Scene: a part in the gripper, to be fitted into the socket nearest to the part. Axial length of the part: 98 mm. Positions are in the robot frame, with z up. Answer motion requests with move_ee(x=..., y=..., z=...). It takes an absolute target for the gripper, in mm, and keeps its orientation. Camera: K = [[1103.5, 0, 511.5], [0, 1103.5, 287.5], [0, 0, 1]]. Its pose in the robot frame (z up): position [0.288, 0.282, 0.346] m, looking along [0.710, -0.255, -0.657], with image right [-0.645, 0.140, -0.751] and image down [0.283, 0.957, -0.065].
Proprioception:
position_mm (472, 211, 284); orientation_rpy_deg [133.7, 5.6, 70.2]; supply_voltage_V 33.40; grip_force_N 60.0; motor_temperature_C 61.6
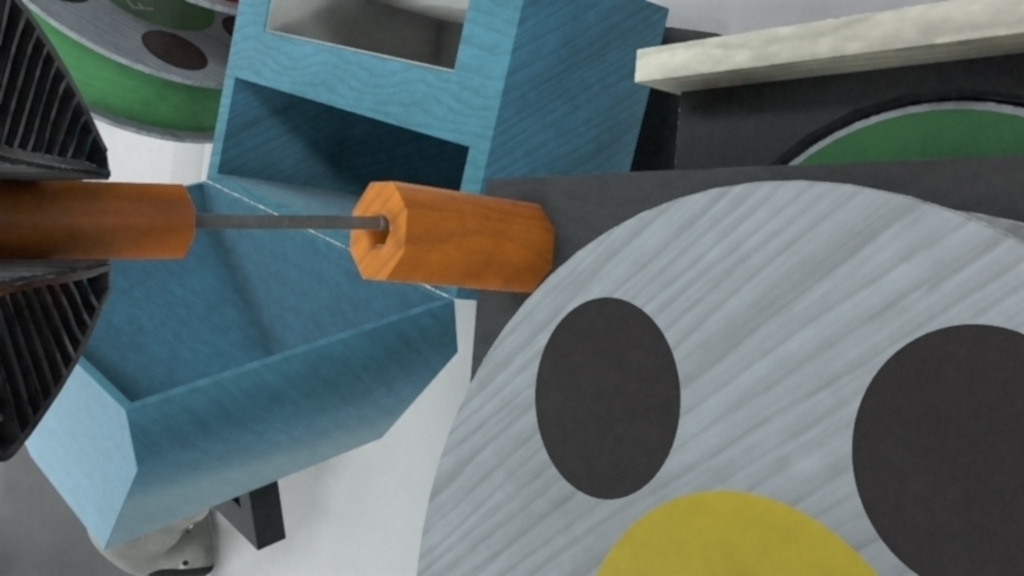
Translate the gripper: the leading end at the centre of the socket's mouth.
move_ee(x=478, y=211, z=283)
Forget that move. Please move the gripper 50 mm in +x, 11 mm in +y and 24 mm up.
move_ee(x=522, y=222, z=308)
